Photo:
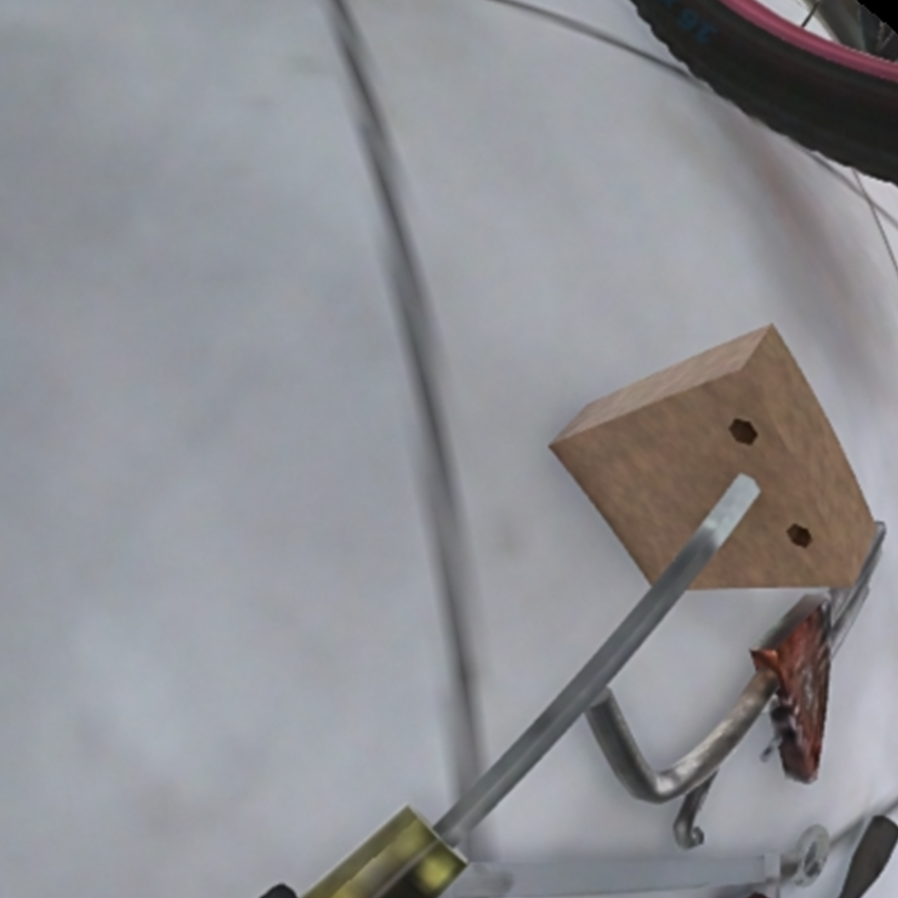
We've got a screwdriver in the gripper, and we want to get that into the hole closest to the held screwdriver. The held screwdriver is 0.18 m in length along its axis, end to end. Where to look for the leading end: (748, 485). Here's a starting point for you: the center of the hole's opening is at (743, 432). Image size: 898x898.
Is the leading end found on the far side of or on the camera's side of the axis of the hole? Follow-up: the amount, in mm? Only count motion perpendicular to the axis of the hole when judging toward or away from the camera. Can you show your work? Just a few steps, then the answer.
Leading end at (748, 485), hole at (743, 432)
Gap along the axis ≈ 19.9 mm
Pushed straight in, it lands at (776, 436)
Its miss has a component of 16.3 px towards the camera
Scale that way ≈ 3.03 px/mm
Offset = 16.3 / 3.03 = 5.4 mm
Answer: Camera's side, 5.4 mm
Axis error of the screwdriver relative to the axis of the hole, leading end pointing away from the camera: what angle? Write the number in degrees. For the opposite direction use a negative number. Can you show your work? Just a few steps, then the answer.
If it were straight, the screwdriver would be seen about 45° from end-on
It's seen about 51° from end-on
Its rear end leans 51 - 45 = 6° away from the camera, so its leading end points towards the camera
Answer: -6
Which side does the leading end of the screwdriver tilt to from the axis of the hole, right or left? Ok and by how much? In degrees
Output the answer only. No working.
Right, 3°
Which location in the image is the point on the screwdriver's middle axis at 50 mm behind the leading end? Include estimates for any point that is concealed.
(618, 653)
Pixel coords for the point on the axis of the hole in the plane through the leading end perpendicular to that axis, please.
(712, 478)
